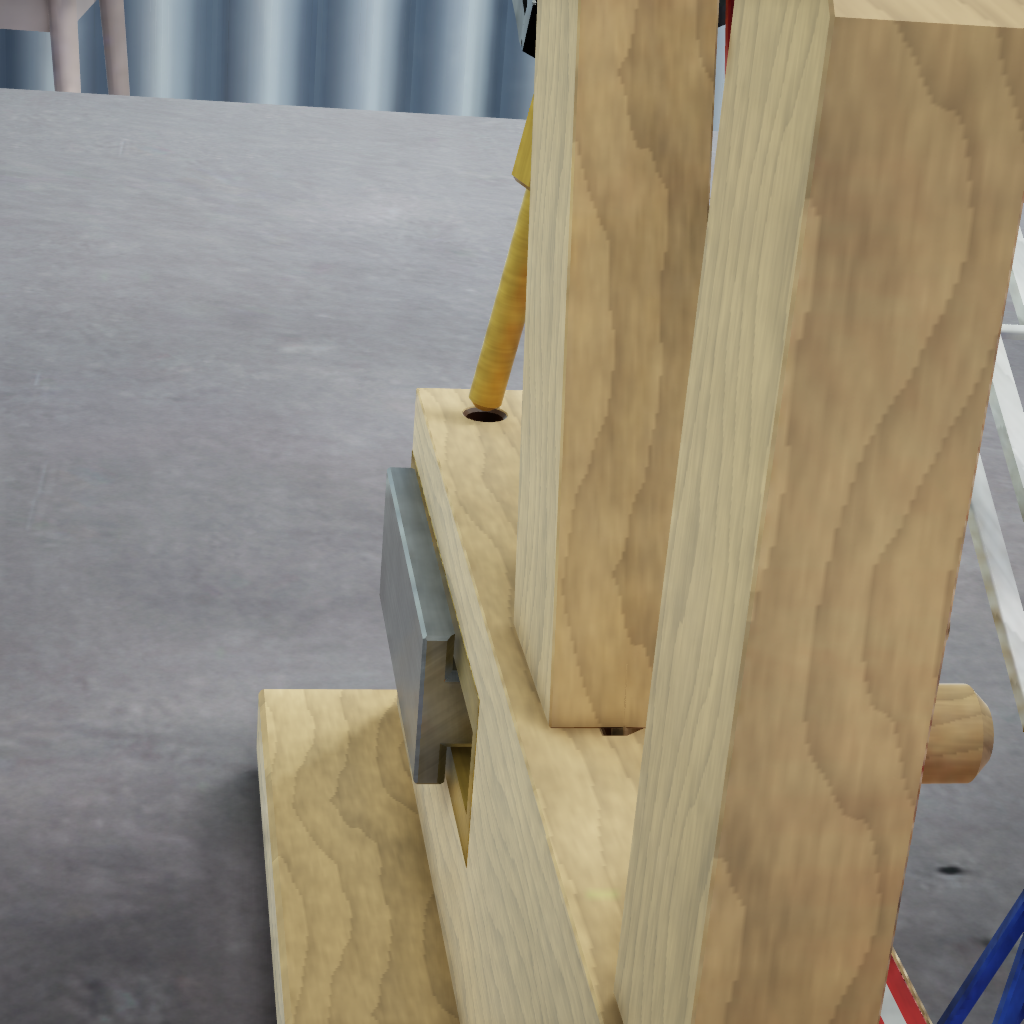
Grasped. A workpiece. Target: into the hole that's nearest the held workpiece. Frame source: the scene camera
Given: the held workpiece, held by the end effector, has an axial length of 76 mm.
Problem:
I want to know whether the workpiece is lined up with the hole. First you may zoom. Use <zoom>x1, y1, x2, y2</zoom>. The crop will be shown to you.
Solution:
<zoom>400, 240, 640, 480</zoom>
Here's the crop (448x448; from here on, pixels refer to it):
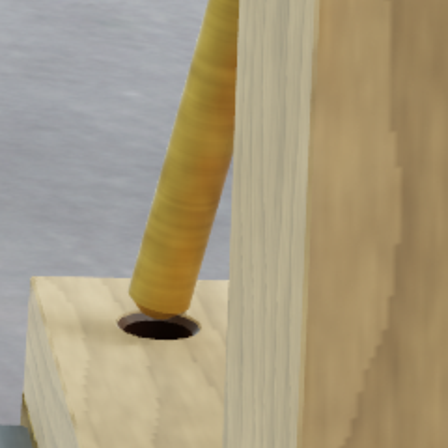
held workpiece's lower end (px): (155, 311)
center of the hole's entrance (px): (158, 324)
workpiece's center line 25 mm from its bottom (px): (222, 70)
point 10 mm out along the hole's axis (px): (166, 224)
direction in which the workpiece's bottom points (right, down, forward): [-0.25, 0.85, 0.45]
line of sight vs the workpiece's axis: 65 deg
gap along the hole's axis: 2 mm
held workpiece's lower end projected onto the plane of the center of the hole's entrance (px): (153, 335)

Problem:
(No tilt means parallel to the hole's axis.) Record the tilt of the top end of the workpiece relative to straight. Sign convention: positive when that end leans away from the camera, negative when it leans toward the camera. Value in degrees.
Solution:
-5°

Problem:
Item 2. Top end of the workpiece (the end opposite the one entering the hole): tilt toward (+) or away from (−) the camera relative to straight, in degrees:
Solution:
5°

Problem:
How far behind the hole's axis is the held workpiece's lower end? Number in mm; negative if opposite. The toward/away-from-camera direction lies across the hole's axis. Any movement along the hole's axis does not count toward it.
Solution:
-3

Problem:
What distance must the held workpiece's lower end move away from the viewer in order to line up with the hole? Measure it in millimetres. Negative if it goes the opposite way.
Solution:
+3

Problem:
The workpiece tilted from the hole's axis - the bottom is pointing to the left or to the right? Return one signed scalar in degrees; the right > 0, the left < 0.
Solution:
-10

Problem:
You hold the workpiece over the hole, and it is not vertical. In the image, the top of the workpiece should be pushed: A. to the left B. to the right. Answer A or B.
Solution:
A
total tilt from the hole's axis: 12 deg
